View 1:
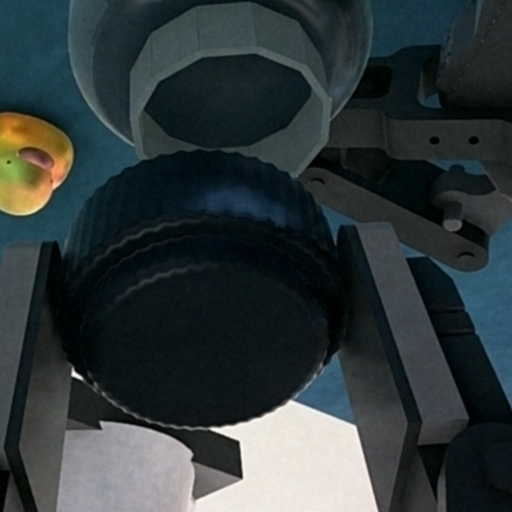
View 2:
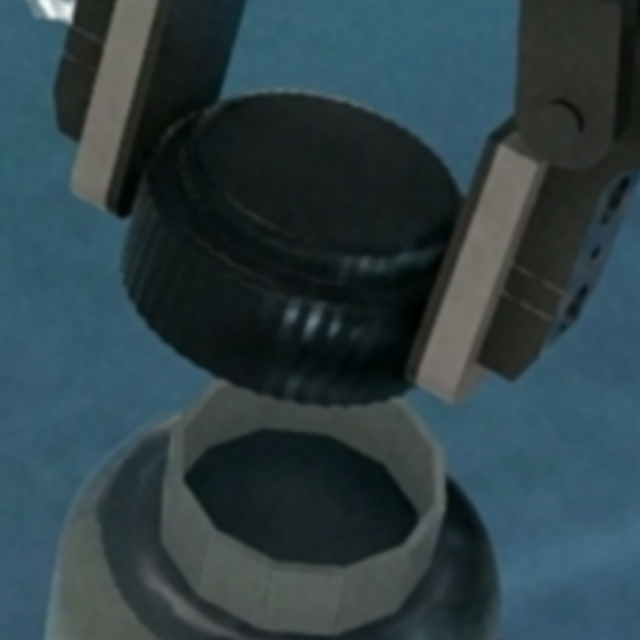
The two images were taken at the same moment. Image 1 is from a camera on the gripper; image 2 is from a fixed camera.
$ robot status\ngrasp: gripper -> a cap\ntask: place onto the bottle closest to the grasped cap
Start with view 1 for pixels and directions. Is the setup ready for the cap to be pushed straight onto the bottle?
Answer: Not yet. Tilt the cap's tail end 12 degrees to the far side, pivoting on its leading end. Shift the cap 7.1 mm right and 1.3 mm to the near side. Then guide it straight on.
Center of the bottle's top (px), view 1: (230, 129)
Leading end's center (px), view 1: (199, 260)
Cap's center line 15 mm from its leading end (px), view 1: (203, 329)
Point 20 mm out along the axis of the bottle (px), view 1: (240, 215)
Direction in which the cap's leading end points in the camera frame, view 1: [-0.05, -0.63, 0.77]
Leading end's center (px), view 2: (285, 299)
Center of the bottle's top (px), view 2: (308, 464)
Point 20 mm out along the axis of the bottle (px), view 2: (332, 359)
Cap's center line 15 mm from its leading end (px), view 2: (316, 201)
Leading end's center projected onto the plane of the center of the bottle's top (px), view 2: (254, 445)
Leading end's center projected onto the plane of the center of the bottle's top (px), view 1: (190, 138)
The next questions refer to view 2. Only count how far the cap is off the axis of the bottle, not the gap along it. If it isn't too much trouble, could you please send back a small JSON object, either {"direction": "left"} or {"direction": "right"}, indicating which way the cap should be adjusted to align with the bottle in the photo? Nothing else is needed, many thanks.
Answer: {"direction": "right"}
